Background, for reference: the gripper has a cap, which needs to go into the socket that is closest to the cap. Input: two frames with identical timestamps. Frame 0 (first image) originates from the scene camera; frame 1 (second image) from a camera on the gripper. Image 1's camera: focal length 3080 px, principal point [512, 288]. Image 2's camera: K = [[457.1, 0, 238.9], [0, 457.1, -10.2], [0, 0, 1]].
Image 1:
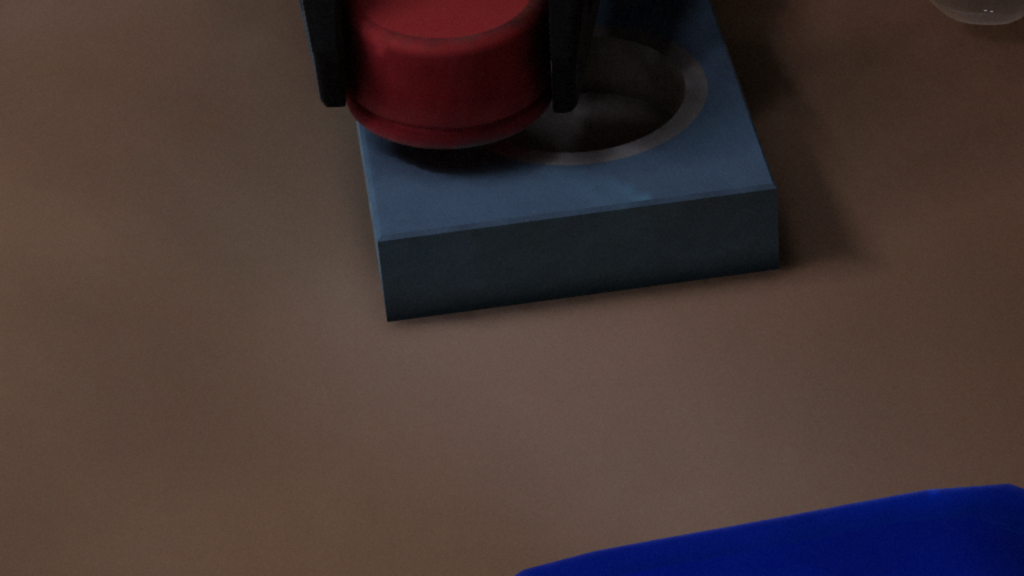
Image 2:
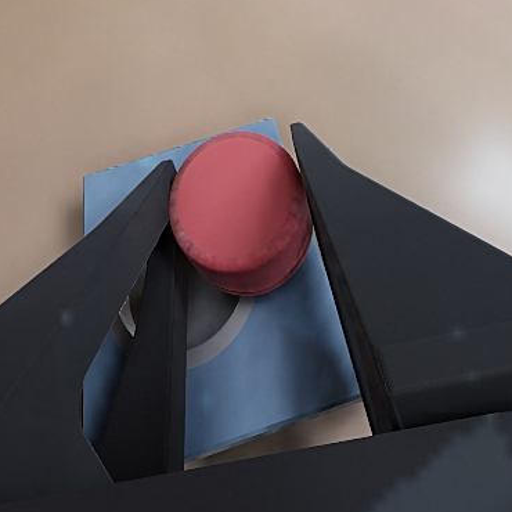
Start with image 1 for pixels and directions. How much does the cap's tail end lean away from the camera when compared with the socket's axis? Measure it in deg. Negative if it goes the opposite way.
-1
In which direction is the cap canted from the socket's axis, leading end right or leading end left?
left
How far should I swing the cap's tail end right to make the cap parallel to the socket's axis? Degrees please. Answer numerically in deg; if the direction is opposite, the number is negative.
-2
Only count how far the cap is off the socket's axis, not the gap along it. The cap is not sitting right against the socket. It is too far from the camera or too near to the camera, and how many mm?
Too near to the camera, by 5 mm.
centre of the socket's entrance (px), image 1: [577, 92]
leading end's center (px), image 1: [450, 91]
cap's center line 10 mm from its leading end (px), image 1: [447, 36]
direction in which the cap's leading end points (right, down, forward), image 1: [0.03, 0.80, 0.60]
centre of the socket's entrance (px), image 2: [179, 267]
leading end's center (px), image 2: [248, 220]
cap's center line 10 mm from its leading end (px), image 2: [240, 205]
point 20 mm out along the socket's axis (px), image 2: [156, 243]
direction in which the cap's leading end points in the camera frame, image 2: [0.21, 0.70, 0.68]
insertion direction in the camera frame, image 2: [0.17, 0.69, 0.70]
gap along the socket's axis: 6 mm
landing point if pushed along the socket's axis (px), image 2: [252, 228]
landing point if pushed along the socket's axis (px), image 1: [453, 121]
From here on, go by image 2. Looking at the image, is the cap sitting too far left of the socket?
No
